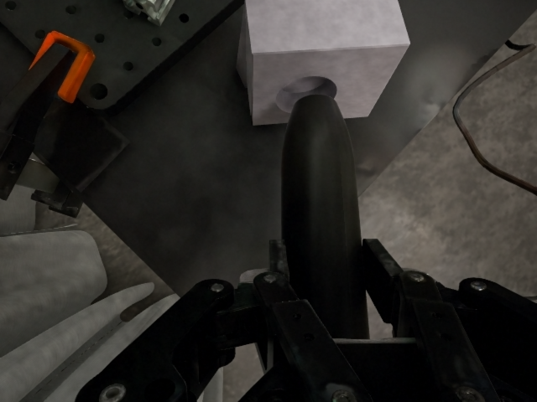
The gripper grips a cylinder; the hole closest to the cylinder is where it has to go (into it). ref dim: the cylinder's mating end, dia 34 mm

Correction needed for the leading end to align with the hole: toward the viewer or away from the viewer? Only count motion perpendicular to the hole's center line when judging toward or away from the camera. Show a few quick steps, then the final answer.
Leading end at (314, 105), hole at (306, 96)
Gap along the axis ≈ 11.9 mm
Pushed straight in, it lands at (311, 88)
Its miss has a component of 7.1 px toward the viewer
Scale that way ≈ 0.98 px/mm
Offset = 7.1 / 0.98 = 7.2 mm
Answer: Away

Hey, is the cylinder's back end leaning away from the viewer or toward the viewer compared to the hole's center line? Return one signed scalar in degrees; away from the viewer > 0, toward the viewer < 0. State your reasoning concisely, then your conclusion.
If it were straight, the cylinder would be seen about 58° from end-on
It's seen about 57° from end-on
Its back end leans 58 - 57 = 1° toward the viewer, so its leading end points away from the viewer
Answer: -1

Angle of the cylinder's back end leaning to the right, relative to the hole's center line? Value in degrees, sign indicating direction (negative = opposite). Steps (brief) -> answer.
Leading end at (314, 105)
50 mm back along its center line: (318, 188)
If it were straight, that would be at (329, 188)
The difference has a component of 11.0 px to the left
At about 1.94 px/mm, that's 11.0 / 1.94 = 5.7 mm
Its back end leans asin(5.7 / 50) = 7° that way, so its leading end points to the right
Answer: -7
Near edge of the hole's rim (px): (302, 77)
